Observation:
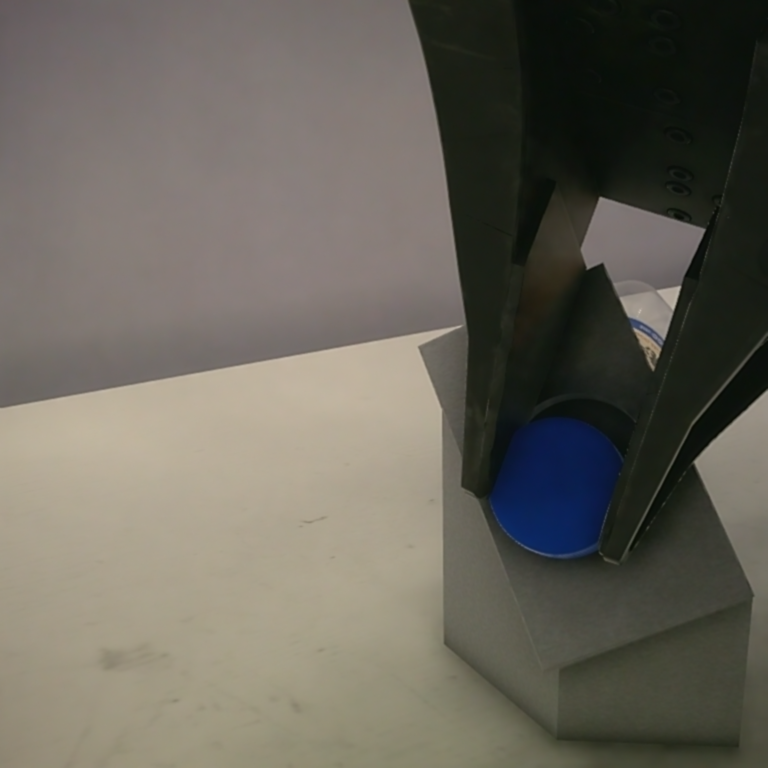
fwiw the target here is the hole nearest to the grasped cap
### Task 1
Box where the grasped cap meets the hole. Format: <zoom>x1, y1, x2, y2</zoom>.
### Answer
<zoom>398, 300, 768, 670</zoom>
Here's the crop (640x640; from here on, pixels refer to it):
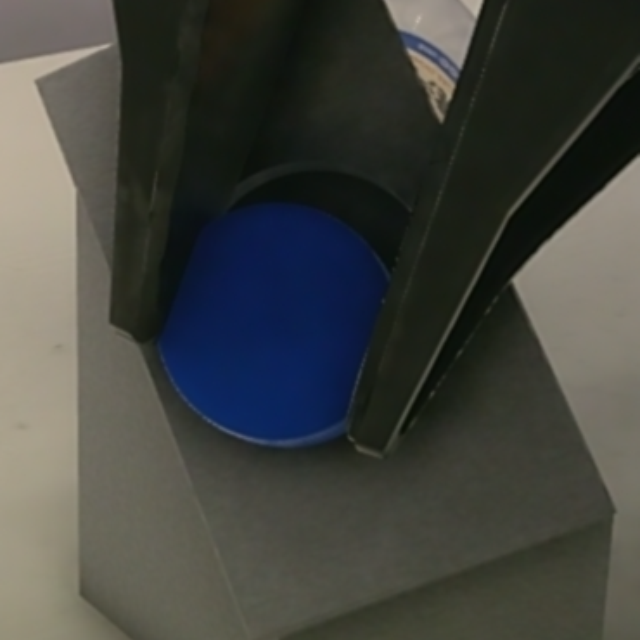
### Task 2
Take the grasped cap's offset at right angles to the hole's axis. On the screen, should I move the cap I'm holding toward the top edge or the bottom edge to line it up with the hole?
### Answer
top
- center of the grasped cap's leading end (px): (285, 329)
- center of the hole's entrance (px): (308, 283)
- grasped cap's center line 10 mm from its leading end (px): (274, 320)
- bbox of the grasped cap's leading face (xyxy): [172, 215, 404, 446]
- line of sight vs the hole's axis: 10 degrees
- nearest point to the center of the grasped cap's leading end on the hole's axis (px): (306, 282)
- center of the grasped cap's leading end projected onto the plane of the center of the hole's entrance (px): (287, 330)
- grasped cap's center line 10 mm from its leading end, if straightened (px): (274, 322)
